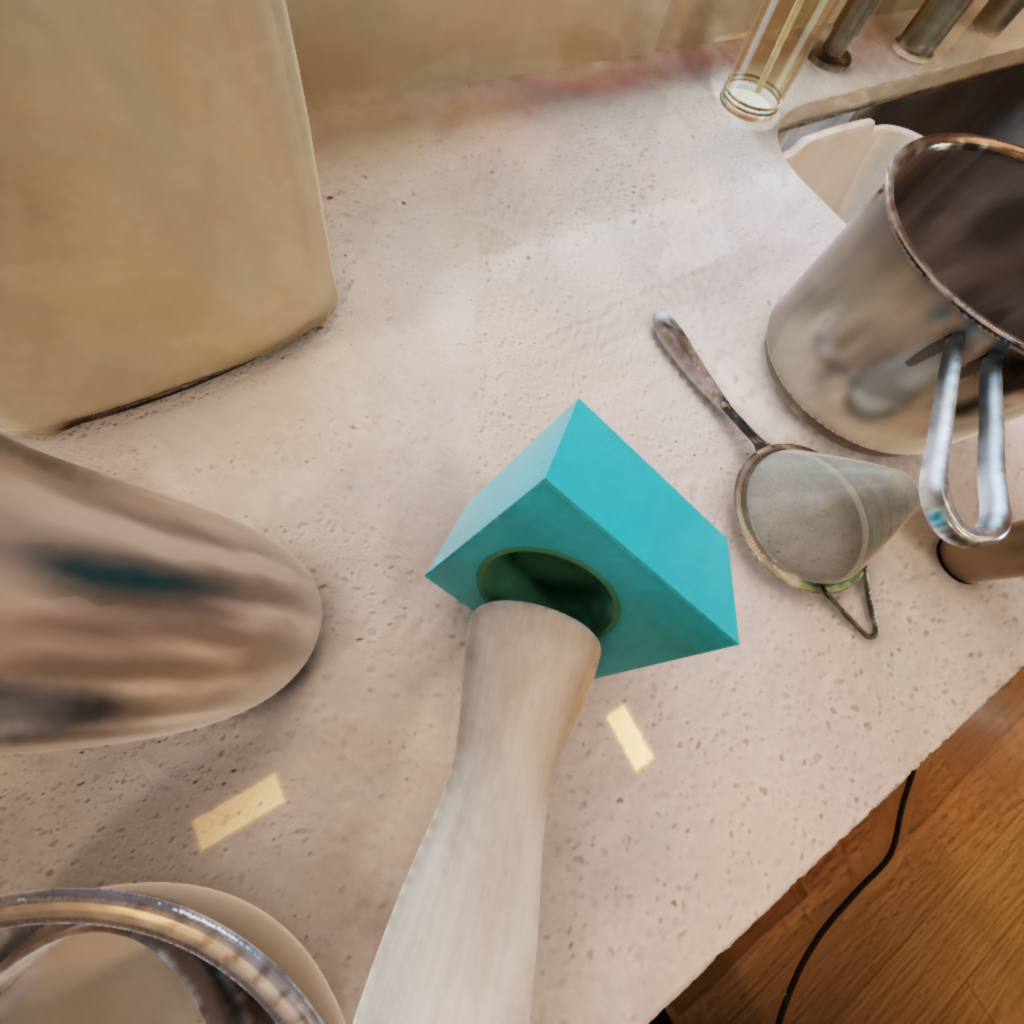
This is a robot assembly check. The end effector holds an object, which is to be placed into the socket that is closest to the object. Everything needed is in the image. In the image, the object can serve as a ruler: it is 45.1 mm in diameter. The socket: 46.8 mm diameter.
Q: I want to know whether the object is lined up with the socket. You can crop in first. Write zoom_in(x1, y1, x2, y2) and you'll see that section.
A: zoom_in(260, 390, 890, 1020)
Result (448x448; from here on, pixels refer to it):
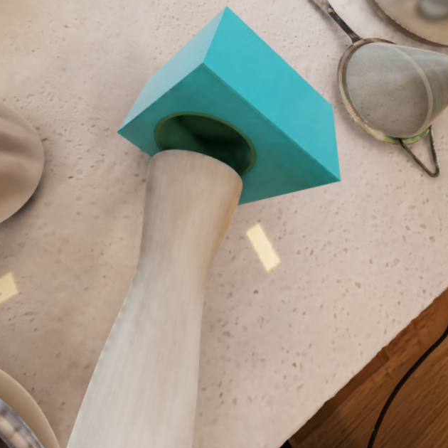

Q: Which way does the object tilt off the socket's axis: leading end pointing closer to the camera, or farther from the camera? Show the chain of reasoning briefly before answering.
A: If it were straight, the object would be seen about 60° from end-on
It's seen about 68° from end-on
Its rear end leans 68 - 60 = 8° farther from the camera, so its leading end points closer to the camera
Answer: Closer

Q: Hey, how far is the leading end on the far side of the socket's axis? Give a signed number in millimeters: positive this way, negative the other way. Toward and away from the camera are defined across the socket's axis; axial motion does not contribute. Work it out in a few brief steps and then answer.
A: Leading end at (196, 169), socket at (202, 148)
Gap along the axis ≈ 6.9 mm
Pushed straight in, it lands at (200, 157)
Its miss has a component of 9.5 px farther from the camera
Scale that way ≈ 1.14 px/mm
Offset = 9.5 / 1.14 = 8.3 mm
Answer: 8.3

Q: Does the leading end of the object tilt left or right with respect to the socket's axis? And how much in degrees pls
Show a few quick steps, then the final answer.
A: Leading end at (196, 169)
50 mm back along its center line: (166, 291)
If it were straight, that would be at (160, 286)
The difference has a component of 7.6 px right
At about 2.72 px/mm, that's 7.6 / 2.72 = 2.8 mm
Its rear end leans asin(2.8 / 50) = 3° that way, so its leading end points left
Answer: 3° left

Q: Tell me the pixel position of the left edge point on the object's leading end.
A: (154, 157)

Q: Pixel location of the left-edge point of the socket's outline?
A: (157, 133)

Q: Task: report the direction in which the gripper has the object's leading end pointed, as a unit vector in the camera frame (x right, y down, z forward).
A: [0.27, -0.76, 0.59]

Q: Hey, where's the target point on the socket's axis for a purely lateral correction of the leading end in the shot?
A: (199, 160)
